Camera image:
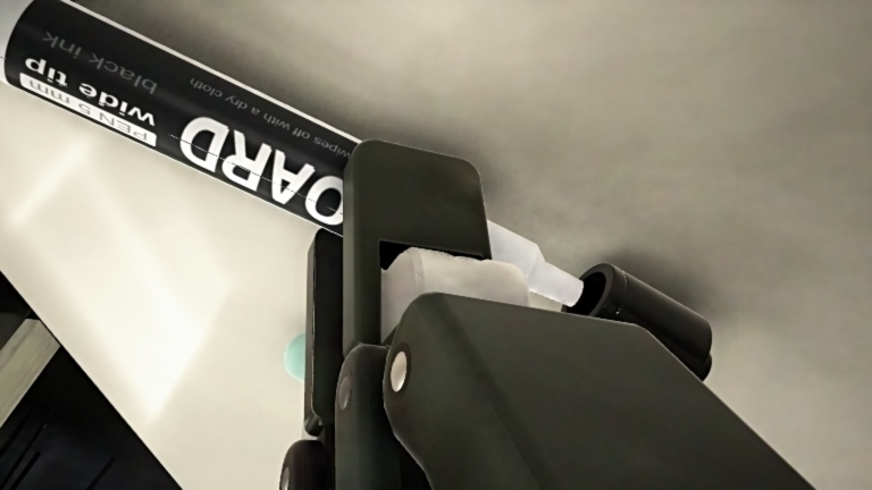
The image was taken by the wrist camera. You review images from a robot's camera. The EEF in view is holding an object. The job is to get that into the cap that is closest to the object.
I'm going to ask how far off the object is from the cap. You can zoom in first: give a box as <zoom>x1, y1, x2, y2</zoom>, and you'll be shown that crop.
<zoom>510, 230, 630, 350</zoom>
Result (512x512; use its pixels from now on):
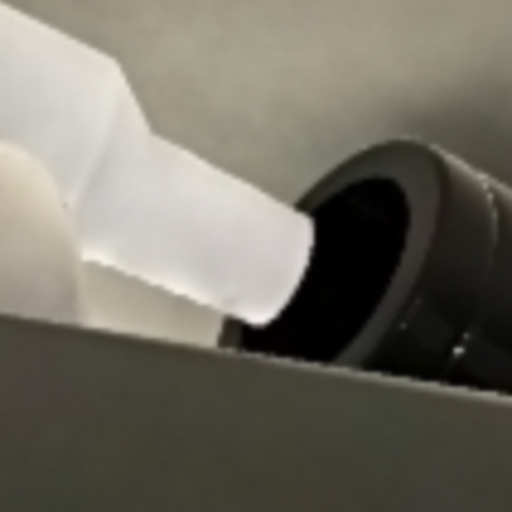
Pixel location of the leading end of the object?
(301, 280)
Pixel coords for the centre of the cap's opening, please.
(322, 285)
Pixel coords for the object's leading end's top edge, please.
(327, 226)
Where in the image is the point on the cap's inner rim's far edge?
(276, 255)
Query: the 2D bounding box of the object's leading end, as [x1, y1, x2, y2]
[269, 225, 333, 335]
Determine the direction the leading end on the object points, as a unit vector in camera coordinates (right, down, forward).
[0.90, 0.42, 0.15]
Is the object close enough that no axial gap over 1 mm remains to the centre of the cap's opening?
Yes
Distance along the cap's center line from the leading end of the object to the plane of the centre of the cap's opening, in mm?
1 mm
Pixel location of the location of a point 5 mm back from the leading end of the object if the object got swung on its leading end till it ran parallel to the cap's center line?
(211, 221)
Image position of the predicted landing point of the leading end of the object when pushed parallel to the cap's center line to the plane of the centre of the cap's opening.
(317, 291)
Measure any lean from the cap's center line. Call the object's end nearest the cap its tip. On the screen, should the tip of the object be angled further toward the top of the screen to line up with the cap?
No
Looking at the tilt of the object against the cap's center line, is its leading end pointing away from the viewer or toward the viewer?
Toward
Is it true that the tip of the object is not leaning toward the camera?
No
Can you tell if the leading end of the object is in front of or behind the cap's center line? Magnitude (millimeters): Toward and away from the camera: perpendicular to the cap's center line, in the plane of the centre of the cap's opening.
0 mm
